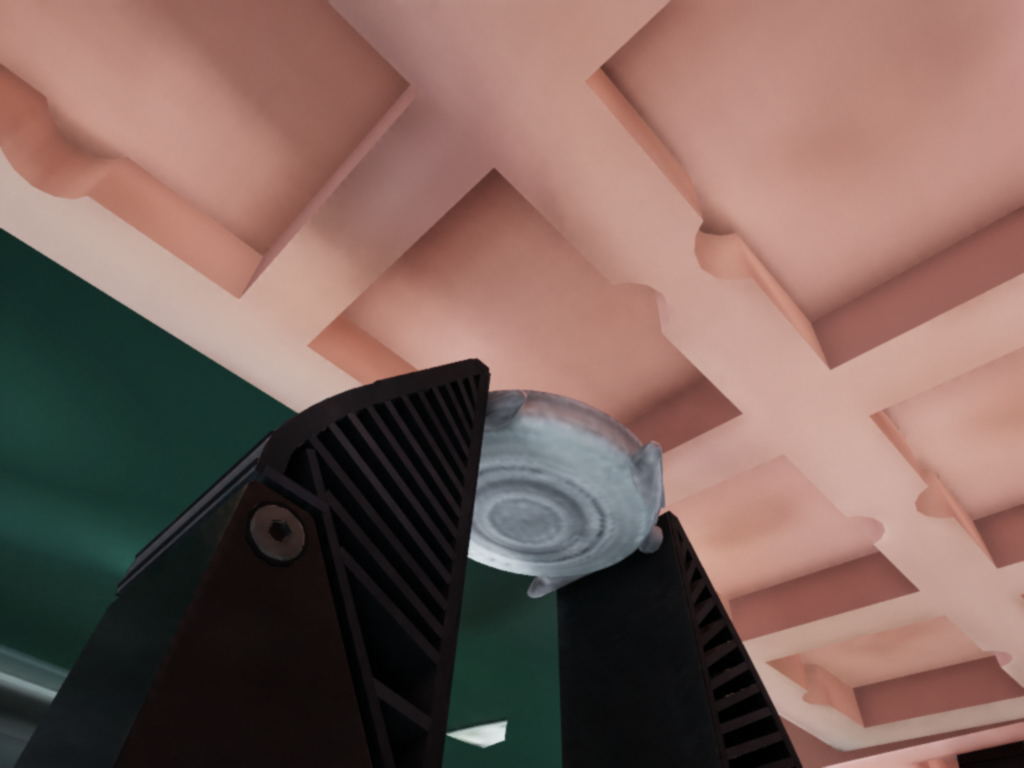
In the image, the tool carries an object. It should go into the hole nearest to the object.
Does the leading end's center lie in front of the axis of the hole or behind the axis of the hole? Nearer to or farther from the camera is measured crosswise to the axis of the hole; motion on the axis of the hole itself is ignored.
In front

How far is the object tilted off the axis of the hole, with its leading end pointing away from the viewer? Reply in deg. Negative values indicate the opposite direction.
1

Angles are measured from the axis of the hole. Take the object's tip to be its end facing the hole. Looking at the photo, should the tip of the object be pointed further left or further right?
It should be pointed further left.
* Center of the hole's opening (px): (527, 377)
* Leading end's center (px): (533, 471)
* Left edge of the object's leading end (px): (416, 455)
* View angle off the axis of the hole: 43 deg
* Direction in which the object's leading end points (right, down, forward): [0.16, -0.68, 0.72]
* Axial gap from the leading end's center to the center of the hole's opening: 37.4 mm
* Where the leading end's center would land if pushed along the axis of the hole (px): (539, 333)
